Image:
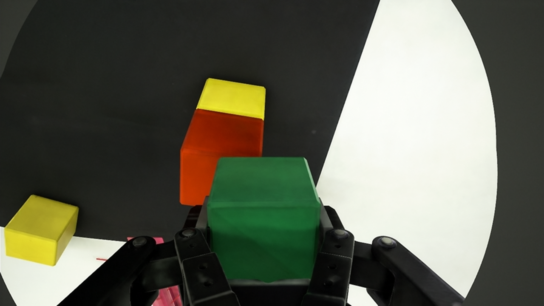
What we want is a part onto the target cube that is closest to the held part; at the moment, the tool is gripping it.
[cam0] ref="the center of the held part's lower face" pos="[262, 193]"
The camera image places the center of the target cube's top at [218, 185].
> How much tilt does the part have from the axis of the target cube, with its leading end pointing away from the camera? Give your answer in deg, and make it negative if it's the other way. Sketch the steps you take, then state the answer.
If it were straight, the part would be seen about 45° from end-on
It's seen about 31° from end-on
Its back end leans 45 - 31 = 14° toward the camera, so its leading end points away from the camera
So: 14

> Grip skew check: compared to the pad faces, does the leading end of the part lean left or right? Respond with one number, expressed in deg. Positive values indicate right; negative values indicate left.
0

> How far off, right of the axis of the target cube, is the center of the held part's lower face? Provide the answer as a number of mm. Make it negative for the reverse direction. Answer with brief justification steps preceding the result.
Leading end at [262, 193], target cube at [218, 185]
Gap along the axis ≈ 17.1 mm
Pushed straight on, it lands at [263, 174]
Its miss has a component of 43.6 px right
Scale that way ≈ 1.56 px/mm
Offset = 43.6 / 1.56 = 27.9 mm
So: 27.9

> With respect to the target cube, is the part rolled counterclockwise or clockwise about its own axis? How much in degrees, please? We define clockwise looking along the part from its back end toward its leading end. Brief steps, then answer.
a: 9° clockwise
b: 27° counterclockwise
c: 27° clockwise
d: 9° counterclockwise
Across its leading end, its midline runs from [220, 194] to [303, 193]
Matched to the target cube, that would run from [220, 188] to [302, 198]
So it's rolled about 9° counterclockwise
So: d

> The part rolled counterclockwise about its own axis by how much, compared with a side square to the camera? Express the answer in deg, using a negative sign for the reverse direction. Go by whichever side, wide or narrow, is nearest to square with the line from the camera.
-2

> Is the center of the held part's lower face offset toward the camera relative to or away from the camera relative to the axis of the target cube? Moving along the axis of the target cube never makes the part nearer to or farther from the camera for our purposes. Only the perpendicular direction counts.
toward

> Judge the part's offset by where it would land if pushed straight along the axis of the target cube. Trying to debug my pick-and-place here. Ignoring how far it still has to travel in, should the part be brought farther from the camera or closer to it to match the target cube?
Farther

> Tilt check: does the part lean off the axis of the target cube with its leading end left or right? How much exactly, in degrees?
left, 1°

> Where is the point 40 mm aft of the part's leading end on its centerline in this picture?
[264, 236]

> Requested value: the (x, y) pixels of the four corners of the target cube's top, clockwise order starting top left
[180, 150], [260, 162], [249, 214], [179, 205]

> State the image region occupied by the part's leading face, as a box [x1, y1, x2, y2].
[218, 156, 306, 228]

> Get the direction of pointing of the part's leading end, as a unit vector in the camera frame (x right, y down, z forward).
[-0.05, -0.41, 0.91]

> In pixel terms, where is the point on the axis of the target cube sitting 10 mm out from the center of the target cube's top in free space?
[215, 196]

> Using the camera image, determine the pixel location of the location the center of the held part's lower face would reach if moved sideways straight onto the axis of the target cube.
[214, 204]
